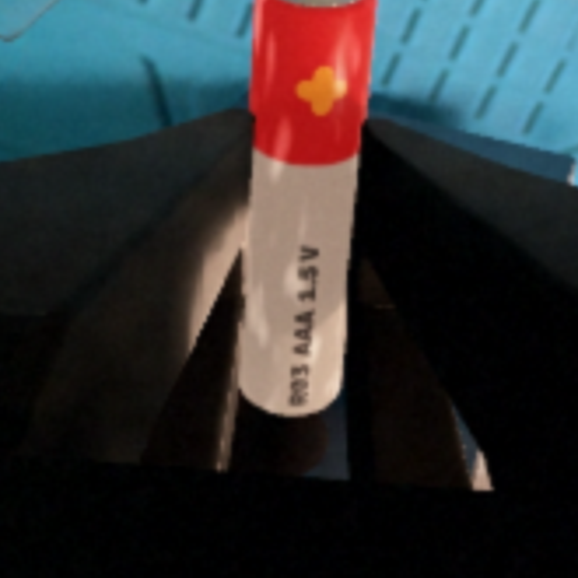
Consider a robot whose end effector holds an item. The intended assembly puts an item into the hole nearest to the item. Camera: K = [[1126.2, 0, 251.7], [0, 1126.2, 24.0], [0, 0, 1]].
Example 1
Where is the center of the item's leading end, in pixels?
[288, 382]
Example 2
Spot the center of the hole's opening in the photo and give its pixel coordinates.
[268, 435]
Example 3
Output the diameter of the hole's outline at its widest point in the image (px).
120 px
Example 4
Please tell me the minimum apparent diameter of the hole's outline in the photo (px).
89 px
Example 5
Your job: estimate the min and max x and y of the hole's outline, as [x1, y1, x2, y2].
[208, 392, 328, 481]
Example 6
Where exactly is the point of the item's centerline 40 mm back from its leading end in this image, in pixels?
[314, 18]
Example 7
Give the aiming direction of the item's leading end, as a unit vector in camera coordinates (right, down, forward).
[-0.04, 0.91, 0.41]
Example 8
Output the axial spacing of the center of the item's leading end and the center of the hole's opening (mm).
2.6 mm
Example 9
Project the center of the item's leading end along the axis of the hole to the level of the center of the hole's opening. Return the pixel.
[287, 402]
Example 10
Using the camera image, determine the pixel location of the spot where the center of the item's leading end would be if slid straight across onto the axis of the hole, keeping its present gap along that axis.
[269, 414]
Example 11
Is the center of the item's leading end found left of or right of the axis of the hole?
right
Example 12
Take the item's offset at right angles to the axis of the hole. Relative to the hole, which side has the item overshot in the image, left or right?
Right
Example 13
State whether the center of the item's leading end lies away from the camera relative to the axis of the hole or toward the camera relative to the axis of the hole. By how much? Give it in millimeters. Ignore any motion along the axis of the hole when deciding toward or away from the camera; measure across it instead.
away, 4.6 mm
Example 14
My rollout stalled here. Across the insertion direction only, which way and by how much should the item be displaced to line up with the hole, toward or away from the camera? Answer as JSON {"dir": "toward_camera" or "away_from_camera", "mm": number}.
{"dir": "toward_camera", "mm": 4.6}
